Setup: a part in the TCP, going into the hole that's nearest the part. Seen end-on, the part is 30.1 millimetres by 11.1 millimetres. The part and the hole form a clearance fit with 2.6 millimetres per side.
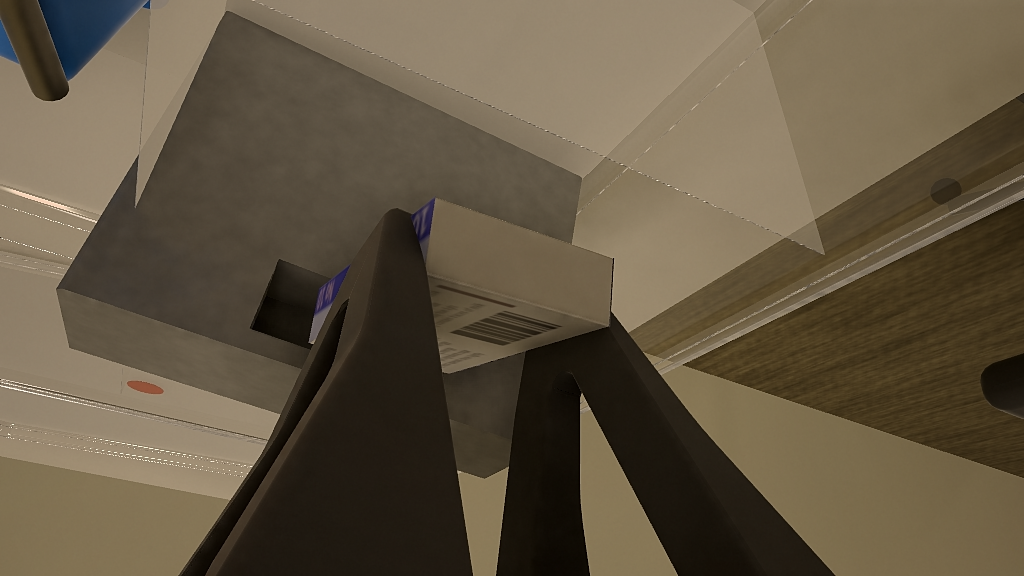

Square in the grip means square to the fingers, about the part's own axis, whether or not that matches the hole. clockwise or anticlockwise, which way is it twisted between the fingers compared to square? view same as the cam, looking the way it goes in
anticlockwise
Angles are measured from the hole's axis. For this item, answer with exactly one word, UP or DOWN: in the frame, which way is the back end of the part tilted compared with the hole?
DOWN
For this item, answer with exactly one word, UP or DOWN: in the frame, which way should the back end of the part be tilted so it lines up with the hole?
UP
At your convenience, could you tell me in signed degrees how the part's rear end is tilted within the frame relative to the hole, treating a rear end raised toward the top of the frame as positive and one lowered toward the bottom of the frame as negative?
-10°
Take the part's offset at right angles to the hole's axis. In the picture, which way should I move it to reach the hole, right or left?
left
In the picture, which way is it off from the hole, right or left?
right
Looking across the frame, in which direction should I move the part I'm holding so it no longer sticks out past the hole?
To the left.
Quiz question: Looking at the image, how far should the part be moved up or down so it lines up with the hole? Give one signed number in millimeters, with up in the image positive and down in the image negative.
+2 mm
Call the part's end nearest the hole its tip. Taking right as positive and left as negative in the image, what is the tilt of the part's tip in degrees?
-6°
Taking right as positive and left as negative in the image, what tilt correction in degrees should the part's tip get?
6°
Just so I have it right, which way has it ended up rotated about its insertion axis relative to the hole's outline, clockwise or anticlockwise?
Anticlockwise
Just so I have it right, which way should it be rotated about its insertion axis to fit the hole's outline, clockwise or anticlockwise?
Clockwise
